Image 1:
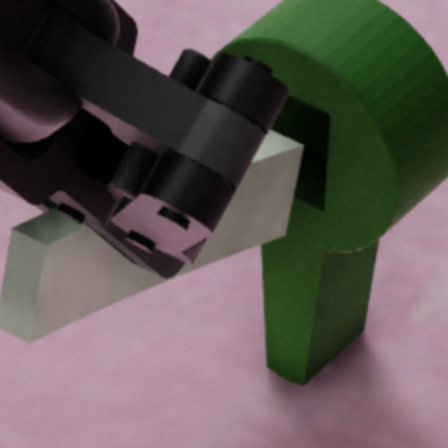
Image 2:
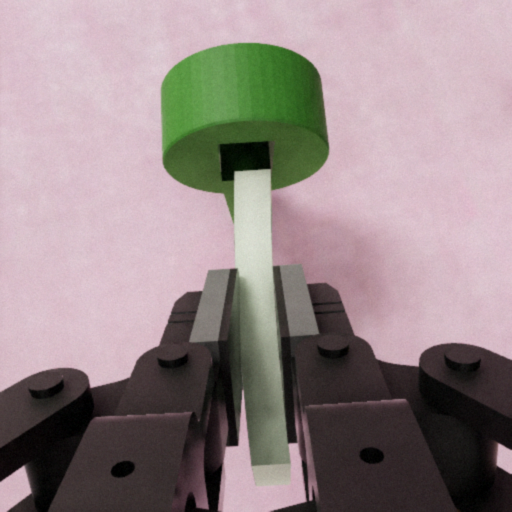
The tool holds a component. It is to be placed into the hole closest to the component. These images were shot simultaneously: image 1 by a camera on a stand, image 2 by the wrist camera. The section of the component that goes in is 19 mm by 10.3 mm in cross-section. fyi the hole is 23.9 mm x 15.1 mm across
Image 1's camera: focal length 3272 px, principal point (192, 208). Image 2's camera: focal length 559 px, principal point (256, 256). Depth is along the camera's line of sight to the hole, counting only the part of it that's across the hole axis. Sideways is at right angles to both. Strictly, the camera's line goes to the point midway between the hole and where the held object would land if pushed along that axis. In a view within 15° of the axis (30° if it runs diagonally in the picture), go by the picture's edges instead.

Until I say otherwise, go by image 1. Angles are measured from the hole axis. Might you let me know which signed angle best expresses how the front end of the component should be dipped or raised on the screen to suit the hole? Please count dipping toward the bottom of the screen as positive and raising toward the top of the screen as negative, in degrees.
-11°

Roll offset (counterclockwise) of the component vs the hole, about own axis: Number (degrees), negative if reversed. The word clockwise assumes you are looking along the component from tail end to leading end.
+2

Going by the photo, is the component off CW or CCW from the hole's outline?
It's off 2° CCW.

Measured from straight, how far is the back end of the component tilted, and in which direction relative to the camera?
14°, toward the camera
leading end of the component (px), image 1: (273, 181)
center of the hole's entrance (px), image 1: (294, 148)
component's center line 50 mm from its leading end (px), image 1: (112, 247)
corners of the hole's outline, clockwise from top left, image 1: (264, 83), (330, 114), (324, 212), (260, 180)
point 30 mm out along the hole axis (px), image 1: (199, 228)
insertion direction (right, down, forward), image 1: [0.61, -0.50, 0.62]
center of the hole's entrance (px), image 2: (246, 162)
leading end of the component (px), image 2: (254, 193)
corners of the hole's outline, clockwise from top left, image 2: (217, 144), (274, 140), (271, 178), (221, 181)
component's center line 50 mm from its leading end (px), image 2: (264, 358)
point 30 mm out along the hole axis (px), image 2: (253, 264)
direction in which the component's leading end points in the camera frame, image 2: [-0.05, -0.83, 0.55]
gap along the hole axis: 0.88 cm
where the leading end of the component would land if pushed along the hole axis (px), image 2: (251, 164)
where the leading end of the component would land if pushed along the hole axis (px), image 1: (301, 158)

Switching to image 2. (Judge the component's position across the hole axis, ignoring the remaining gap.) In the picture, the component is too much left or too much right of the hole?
Too much right

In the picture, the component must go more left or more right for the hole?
More left
